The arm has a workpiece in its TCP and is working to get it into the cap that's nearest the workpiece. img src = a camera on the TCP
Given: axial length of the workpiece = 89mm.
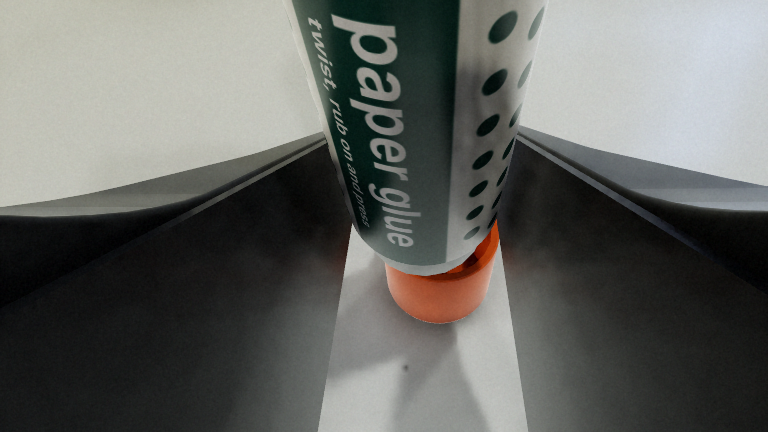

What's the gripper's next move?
Swing the workpiece's tail end 8° away from the camera, pivoting on its leading end. Shift the workpiece 4 mm right and 12 mm away from the camera. Then push it straight in.
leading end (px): (423, 220)
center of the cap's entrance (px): (439, 229)
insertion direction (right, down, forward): [0.06, 0.56, 0.83]
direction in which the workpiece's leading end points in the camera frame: [0.08, 0.45, 0.89]
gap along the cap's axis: 22 mm
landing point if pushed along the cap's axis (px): (423, 271)
